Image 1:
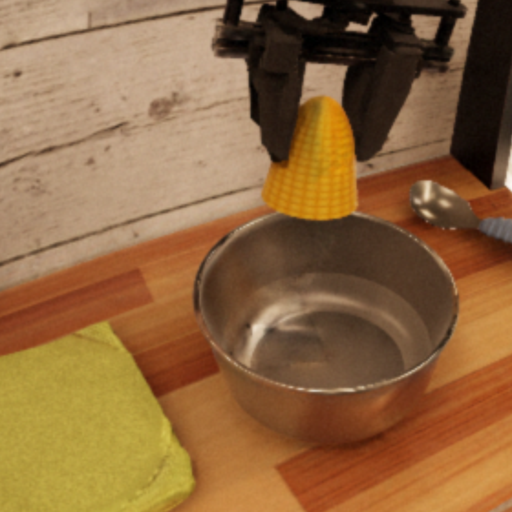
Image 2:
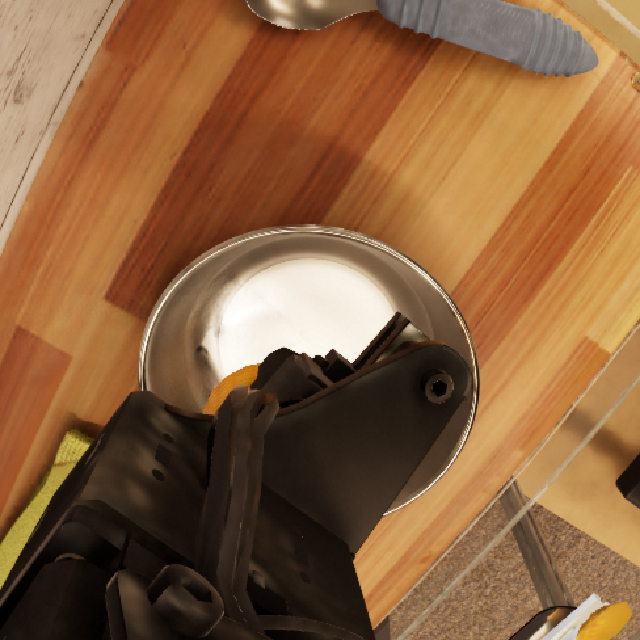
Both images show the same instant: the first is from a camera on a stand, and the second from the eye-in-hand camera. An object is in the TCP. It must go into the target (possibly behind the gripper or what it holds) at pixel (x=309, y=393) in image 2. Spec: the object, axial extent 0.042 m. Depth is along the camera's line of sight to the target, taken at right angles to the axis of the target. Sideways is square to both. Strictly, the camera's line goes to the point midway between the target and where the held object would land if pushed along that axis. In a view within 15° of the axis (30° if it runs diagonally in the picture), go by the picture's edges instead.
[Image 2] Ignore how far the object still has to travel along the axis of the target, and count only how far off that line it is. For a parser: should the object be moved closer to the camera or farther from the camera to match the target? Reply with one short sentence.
It should be moved farther from the camera.
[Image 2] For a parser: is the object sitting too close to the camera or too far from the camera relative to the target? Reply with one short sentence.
It is too close to the camera.
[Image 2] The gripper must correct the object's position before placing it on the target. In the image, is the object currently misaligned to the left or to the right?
To the left
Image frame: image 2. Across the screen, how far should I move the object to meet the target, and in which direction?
11.4 mm to the right
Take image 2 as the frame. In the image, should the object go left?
No
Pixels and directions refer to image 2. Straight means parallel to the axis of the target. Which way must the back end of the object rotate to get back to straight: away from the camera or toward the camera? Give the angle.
Away from the camera, 12.3°
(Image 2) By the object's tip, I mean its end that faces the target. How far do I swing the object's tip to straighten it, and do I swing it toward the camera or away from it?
12.3°, toward the camera
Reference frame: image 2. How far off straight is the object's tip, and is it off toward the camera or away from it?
12.3°, away from the camera
